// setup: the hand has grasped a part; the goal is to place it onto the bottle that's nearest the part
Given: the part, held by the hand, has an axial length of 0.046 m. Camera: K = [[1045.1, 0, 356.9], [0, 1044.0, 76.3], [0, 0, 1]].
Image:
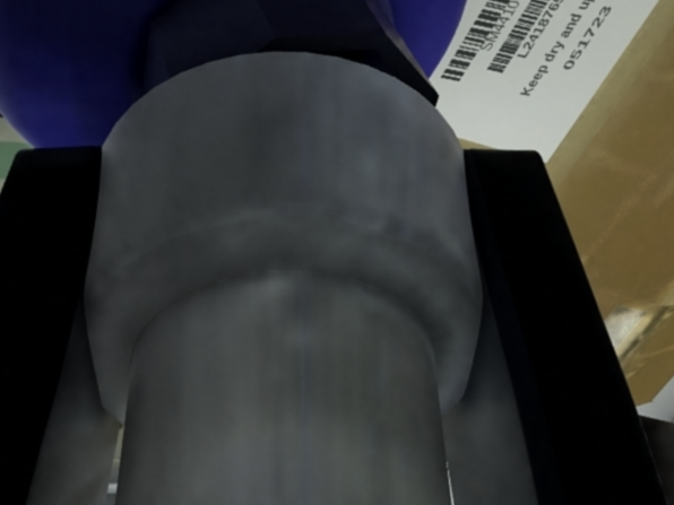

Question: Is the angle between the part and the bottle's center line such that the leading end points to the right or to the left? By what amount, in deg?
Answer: right, 16°

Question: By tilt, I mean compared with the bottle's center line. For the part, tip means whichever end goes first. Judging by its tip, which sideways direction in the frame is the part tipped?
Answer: Right

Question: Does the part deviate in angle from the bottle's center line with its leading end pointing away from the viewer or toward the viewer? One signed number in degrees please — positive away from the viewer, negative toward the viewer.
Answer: 5

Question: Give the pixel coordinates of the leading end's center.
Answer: [283, 196]

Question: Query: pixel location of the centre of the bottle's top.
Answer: [307, 146]

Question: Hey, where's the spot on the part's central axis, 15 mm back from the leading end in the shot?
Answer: [284, 355]

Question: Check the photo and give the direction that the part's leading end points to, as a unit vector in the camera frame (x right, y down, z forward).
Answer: [-0.06, -0.62, 0.78]

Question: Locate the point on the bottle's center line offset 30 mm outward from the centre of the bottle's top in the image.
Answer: [459, 464]

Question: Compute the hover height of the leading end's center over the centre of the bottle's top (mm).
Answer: 4.5 mm

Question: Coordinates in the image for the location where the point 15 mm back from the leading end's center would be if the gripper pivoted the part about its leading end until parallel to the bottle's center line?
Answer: [348, 346]

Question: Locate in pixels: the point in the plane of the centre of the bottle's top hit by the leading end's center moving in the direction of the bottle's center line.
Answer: [267, 158]
